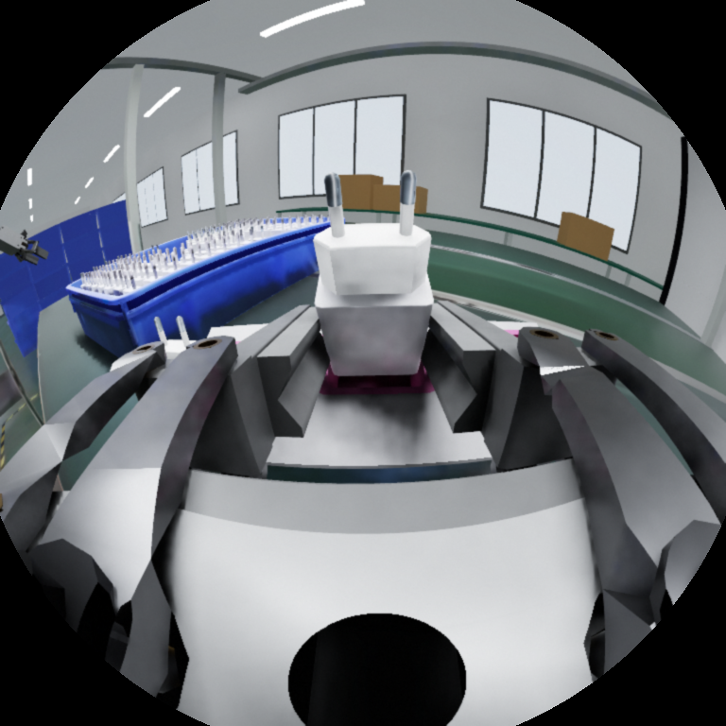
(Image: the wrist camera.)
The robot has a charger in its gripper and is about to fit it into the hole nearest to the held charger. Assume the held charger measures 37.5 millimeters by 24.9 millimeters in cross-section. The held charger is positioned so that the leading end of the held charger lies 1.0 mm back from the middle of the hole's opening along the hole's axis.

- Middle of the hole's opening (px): (375, 358)
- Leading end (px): (375, 352)
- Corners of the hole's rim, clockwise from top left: (331, 334), (418, 333), (426, 386), (326, 387)
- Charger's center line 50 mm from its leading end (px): (373, 261)
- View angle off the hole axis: 37 degrees
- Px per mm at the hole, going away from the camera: 1.8
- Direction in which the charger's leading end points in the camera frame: [0.05, 0.54, 0.84]
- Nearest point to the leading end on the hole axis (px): (375, 357)
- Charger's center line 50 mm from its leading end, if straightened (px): (376, 256)
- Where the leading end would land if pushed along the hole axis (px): (375, 353)
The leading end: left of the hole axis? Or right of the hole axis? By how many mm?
Left, 0.4 mm
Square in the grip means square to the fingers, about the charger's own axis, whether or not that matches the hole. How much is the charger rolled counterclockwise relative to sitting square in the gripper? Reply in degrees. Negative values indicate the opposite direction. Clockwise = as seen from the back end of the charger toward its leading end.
0
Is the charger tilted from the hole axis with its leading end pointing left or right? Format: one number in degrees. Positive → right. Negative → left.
1
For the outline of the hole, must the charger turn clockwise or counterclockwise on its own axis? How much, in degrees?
Counterclockwise, 1 degree
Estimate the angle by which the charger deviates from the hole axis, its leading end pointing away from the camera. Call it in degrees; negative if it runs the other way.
3
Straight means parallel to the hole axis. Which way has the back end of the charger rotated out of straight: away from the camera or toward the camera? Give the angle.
Toward the camera, 3°
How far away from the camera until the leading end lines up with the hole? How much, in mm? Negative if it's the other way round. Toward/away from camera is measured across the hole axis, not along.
-2.7
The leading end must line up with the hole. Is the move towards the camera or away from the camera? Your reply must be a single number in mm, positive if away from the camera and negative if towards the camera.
-2.7
